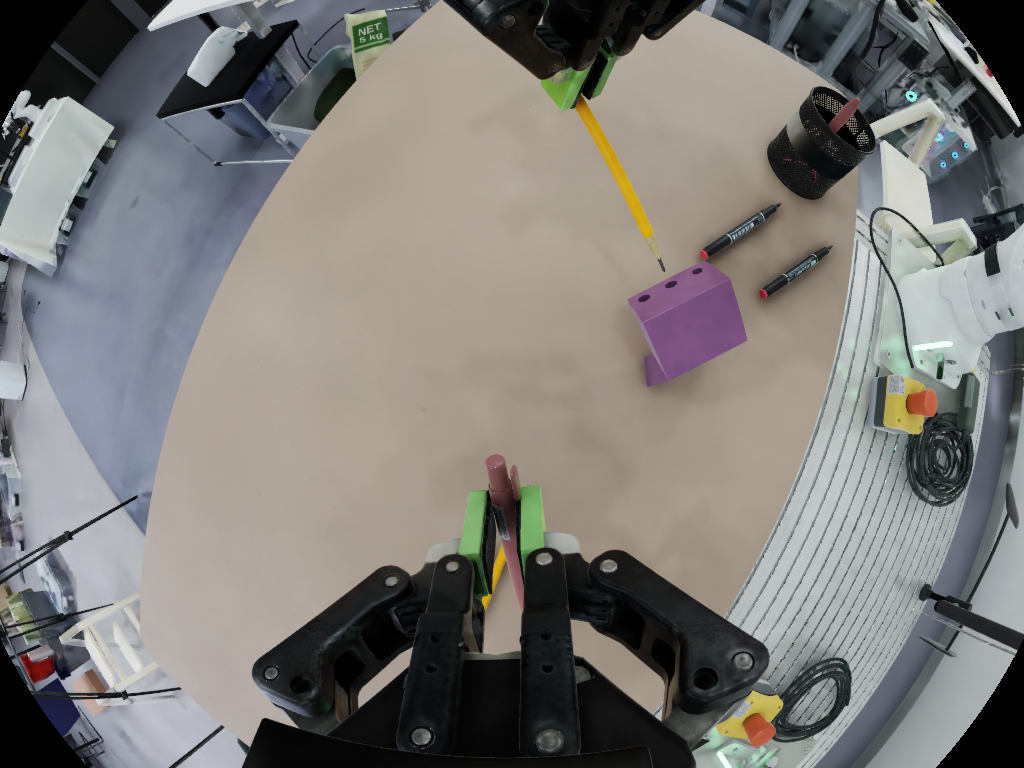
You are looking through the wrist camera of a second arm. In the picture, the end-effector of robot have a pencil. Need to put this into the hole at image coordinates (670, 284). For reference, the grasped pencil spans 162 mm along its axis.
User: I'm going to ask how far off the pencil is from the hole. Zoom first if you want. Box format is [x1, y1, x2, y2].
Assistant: [620, 240, 720, 340]
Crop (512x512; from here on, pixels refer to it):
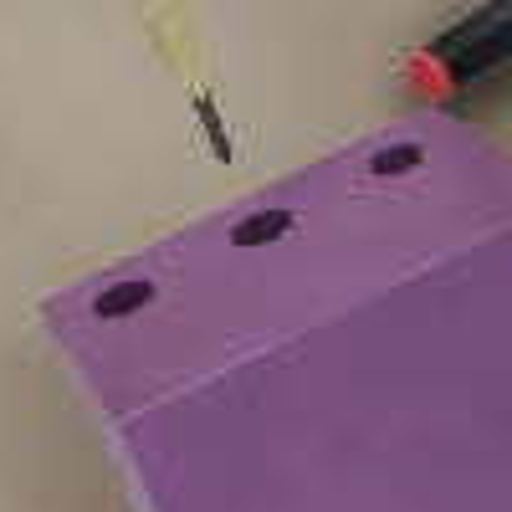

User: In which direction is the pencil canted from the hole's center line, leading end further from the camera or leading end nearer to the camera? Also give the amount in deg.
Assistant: 1° nearer

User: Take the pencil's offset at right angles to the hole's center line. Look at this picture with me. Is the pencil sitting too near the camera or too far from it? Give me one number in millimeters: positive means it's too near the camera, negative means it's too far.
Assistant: +9.1 mm
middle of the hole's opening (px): [260, 228]
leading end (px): [228, 162]
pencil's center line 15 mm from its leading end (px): [182, 55]
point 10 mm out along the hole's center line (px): [233, 162]
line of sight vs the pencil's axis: 67°
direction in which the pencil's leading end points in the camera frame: [0.51, 0.73, 0.46]
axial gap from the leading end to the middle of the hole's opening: 14.4 mm
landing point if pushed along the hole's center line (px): [269, 260]
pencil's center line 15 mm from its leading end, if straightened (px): [181, 56]
